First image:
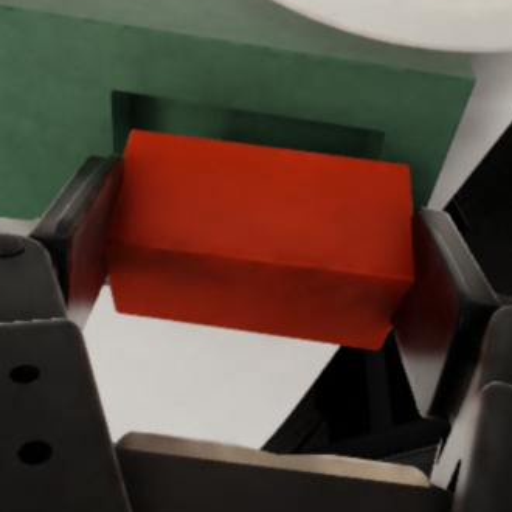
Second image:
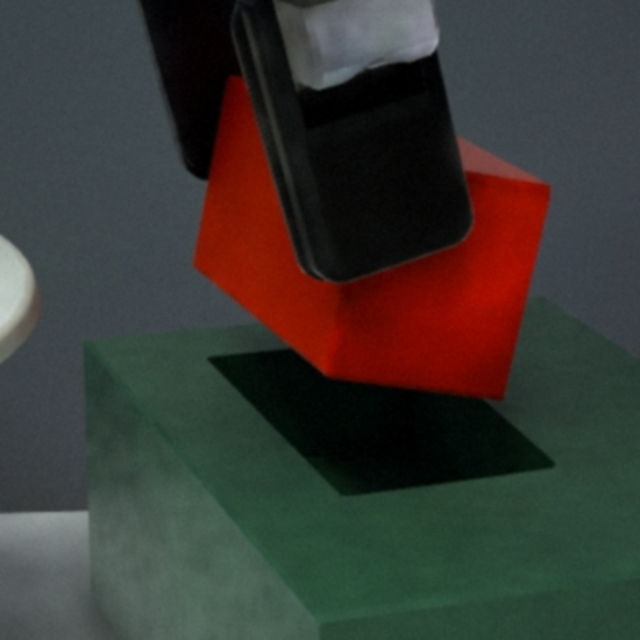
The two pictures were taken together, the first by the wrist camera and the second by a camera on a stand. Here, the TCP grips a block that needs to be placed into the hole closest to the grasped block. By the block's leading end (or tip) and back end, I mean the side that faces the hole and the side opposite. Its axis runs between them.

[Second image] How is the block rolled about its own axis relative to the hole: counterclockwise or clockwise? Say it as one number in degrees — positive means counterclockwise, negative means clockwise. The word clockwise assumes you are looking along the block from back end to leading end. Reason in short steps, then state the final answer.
Across its leading end, its midline runs from (252, 321) to (438, 346)
Matched to the hole, that would run from (251, 320) to (439, 347)
So it's rolled about 1° counterclockwise
=> +1

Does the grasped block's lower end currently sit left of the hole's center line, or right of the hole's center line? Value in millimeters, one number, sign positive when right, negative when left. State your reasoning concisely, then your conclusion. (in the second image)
Leading end at (347, 334), hole at (380, 408)
Gap along the axis ≈ 9.5 mm
Pushed straight in, it lands at (346, 398)
Its miss has a component of 33.2 px left
Scale that way ≈ 7.14 px/mm
Offset = 33.2 / 7.14 = 4.6 mm
=> -4.6

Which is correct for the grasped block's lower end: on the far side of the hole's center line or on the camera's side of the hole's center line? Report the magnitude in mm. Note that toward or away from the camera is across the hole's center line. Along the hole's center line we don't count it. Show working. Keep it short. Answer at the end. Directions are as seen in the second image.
The second image: leading end at (347, 334), hole at (380, 408)
The first image: leading end at (263, 189), hole at (240, 171)
Let g be the gap along the axis, d the offset away from the second image's camera, and s the offset to the right in the second image
s ≈ -4.6 mm
In the second image it looks 10.4 mm out along the axis: 0.95 g + 0.32 d = 10.4
In the first image it looks 5.7 mm across the axis (right is positive): 0.94 d - 0.33 s = 5.7
Solving: g = 9.4 mm, d = 4.4 mm
=> 4.4 mm to the far side

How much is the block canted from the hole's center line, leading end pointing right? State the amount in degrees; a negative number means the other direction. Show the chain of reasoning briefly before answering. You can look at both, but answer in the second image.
Leading end at (347, 334)
10 mm back along its center line: (363, 265)
If it were straight, that would be at (347, 265)
The difference has a component of 15.4 px right
At about 7.21 px/mm, that's 15.4 / 7.21 = 2.1 mm
Its back end leans asin(2.1 / 10) = 12° that way, so its leading end points left
=> -12

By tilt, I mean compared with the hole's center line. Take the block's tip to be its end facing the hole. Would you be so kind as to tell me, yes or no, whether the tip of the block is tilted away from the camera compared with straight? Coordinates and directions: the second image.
No

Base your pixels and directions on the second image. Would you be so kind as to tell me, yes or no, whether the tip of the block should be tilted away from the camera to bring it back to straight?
Yes
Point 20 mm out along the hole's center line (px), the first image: (232, 225)
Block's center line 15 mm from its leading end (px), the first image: (257, 243)
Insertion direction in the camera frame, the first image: [0.08, -0.65, 0.75]
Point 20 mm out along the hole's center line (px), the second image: (381, 270)
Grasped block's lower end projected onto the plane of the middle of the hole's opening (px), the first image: (266, 165)
